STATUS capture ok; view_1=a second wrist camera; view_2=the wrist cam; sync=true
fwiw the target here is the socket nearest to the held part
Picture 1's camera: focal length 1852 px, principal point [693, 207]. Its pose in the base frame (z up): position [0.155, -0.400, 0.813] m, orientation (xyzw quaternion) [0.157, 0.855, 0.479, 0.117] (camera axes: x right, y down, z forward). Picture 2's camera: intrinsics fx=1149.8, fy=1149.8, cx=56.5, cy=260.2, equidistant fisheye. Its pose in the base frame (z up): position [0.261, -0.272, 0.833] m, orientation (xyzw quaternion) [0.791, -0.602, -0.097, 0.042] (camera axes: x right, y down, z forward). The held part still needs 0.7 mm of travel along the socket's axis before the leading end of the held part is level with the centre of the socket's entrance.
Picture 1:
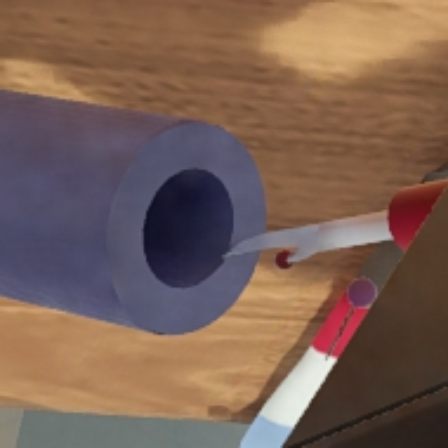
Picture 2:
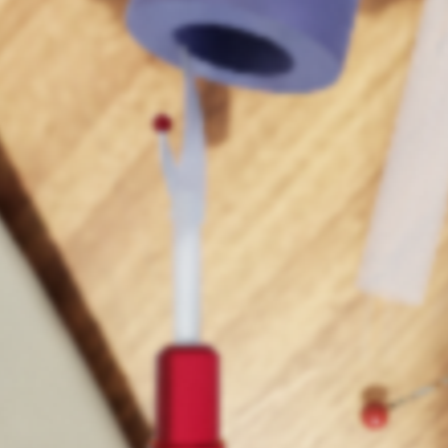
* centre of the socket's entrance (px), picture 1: [190, 229]
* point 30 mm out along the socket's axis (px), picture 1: [434, 277]
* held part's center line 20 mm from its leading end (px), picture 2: [188, 260]
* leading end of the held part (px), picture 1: [220, 254]
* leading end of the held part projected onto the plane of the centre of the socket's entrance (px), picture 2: [187, 36]
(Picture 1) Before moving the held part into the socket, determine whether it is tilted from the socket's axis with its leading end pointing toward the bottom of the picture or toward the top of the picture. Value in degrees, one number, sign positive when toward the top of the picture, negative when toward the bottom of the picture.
-13
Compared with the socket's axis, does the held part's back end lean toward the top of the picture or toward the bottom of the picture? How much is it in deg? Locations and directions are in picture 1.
up, 13°
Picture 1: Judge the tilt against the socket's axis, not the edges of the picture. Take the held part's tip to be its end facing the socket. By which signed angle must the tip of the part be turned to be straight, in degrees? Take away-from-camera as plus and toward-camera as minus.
-13°
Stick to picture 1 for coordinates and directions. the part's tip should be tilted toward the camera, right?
yes
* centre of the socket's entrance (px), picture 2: [232, 50]
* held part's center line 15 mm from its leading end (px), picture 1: [316, 236]
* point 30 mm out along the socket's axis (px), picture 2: [148, 363]
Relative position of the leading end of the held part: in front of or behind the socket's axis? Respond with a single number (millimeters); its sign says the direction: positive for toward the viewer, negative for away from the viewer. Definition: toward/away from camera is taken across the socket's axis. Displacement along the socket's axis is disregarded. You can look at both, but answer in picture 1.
-4
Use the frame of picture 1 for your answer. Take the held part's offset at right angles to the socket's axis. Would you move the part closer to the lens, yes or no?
Yes
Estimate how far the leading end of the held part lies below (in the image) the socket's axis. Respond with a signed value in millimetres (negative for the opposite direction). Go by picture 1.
2
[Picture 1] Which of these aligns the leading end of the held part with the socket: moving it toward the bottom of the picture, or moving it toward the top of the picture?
up
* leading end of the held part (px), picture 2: [185, 43]
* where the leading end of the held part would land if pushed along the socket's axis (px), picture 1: [215, 252]
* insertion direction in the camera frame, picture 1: [-0.85, -0.14, 0.50]
